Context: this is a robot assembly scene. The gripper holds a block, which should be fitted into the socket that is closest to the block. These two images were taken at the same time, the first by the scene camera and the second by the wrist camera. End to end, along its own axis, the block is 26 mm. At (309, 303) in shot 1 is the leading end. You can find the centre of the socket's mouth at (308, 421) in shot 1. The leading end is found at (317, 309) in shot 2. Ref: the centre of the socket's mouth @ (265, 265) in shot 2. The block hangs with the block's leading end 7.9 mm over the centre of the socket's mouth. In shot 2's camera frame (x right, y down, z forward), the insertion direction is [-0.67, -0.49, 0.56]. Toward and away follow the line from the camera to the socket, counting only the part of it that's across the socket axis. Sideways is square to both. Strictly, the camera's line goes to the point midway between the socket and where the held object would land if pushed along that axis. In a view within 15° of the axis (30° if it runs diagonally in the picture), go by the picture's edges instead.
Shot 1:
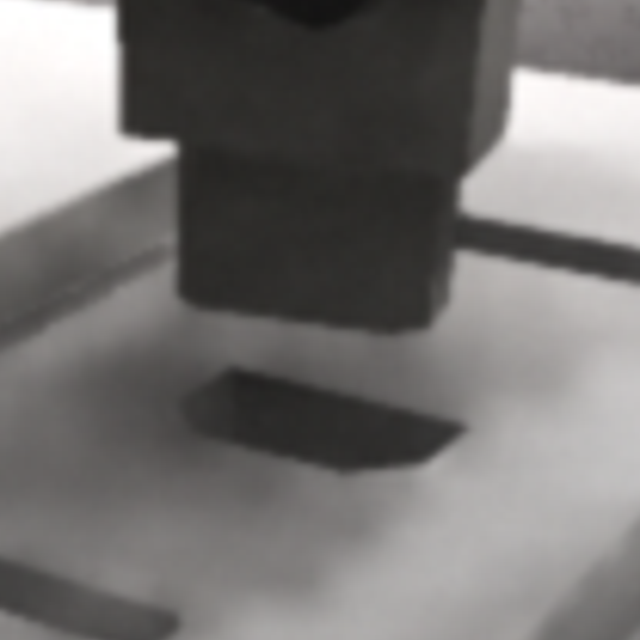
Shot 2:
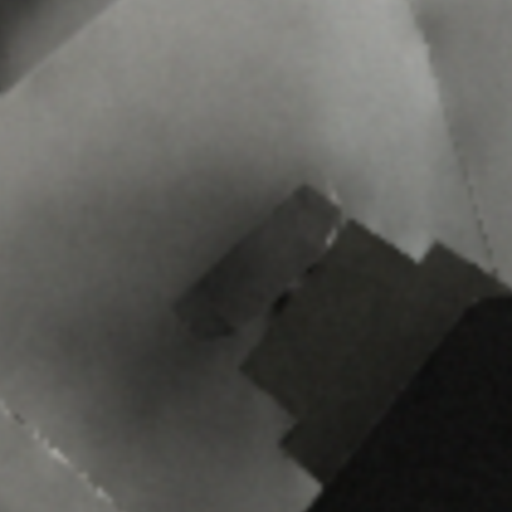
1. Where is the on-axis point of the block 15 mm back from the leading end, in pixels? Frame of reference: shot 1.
(321, 50)
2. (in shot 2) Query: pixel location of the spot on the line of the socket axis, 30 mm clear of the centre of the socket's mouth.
(499, 457)
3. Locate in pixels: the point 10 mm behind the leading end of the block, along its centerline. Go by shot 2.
(391, 366)
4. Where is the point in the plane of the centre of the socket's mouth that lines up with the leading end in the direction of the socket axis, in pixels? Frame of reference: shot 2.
(263, 264)
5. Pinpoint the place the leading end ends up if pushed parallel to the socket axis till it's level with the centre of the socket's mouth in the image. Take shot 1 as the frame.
(309, 418)
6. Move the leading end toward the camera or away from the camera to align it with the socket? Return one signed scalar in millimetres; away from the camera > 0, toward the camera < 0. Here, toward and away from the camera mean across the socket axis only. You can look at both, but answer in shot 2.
+0.4
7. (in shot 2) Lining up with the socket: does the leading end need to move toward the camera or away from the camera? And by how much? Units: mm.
away, 0.4 mm
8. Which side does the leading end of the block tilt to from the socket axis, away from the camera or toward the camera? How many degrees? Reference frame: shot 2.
away, 5 degrees
